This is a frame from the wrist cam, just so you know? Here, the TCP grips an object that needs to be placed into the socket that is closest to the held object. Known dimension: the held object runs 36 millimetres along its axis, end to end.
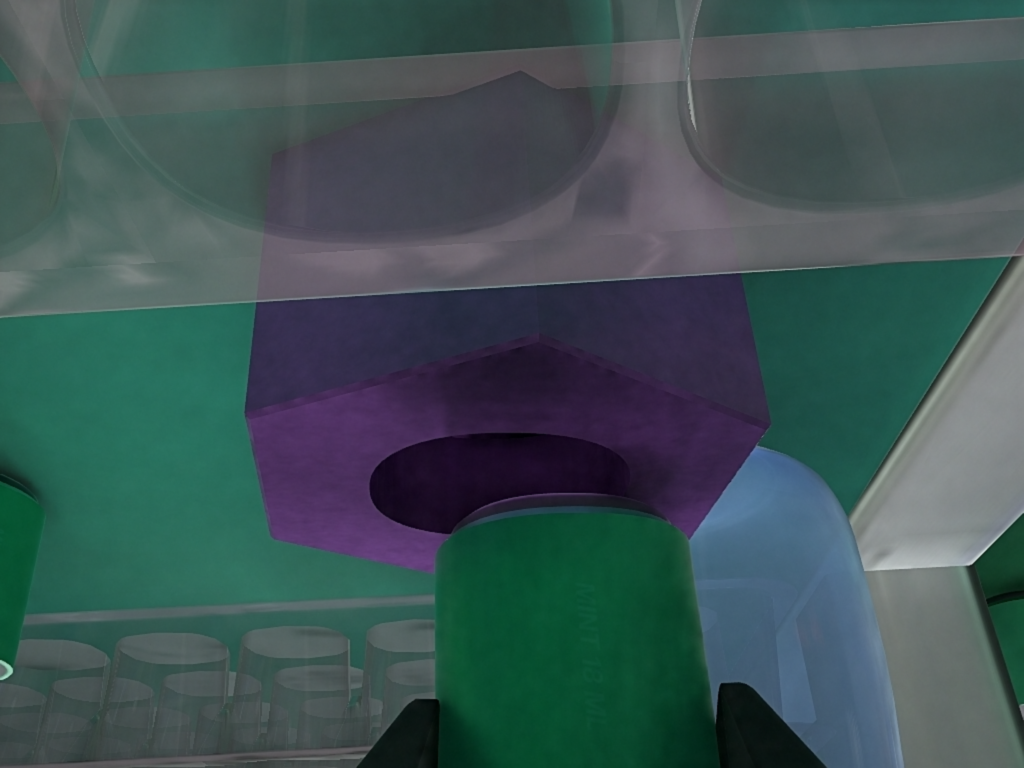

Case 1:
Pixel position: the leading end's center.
x=558, y=525
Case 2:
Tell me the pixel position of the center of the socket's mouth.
x=499, y=489
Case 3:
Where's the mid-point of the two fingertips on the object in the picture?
x=577, y=736
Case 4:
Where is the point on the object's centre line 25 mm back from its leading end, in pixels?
x=574, y=735
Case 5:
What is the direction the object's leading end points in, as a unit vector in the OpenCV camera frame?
[-0.04, -0.86, 0.51]
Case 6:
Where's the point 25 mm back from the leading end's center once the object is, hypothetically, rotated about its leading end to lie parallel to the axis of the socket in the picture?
x=574, y=735
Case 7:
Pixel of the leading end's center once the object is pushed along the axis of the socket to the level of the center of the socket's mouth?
x=556, y=498
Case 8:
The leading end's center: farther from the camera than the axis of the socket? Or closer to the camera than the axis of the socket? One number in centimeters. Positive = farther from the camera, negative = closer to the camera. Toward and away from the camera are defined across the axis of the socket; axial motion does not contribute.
0.4
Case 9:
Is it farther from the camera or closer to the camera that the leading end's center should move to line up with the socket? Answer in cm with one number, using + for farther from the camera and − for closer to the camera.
-0.4
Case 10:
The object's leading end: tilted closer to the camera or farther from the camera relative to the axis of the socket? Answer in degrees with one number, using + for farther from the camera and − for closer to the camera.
0
